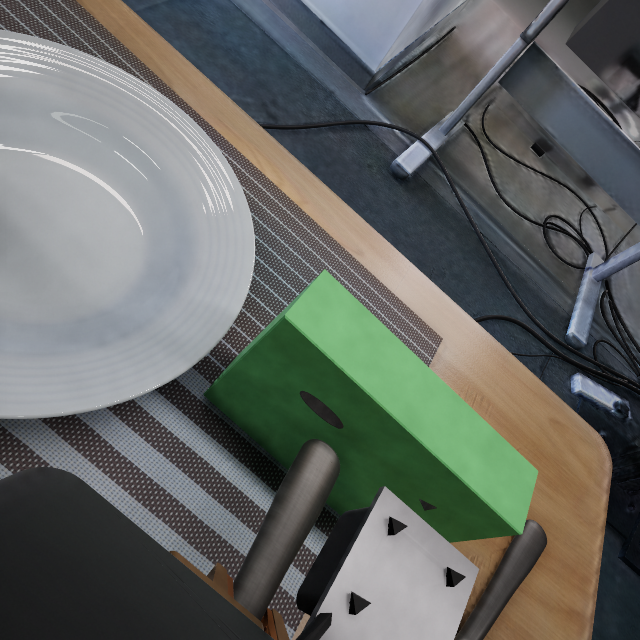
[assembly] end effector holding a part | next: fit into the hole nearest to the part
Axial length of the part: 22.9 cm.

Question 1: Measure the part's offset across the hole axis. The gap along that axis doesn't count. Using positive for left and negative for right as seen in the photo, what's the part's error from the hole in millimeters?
-10.7 mm

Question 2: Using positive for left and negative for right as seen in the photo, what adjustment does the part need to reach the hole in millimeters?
+10.7 mm

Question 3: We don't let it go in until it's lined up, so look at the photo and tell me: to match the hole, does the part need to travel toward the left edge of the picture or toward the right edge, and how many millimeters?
Toward the left edge, 10.7 mm

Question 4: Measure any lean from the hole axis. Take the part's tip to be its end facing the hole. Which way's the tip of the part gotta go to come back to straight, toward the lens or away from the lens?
Toward

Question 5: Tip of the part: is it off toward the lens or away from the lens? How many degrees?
Away from the lens, 10°

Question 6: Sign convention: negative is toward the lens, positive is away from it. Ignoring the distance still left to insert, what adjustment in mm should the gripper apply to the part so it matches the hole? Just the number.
-3.2

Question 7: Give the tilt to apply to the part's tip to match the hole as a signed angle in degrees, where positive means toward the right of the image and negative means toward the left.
+2°
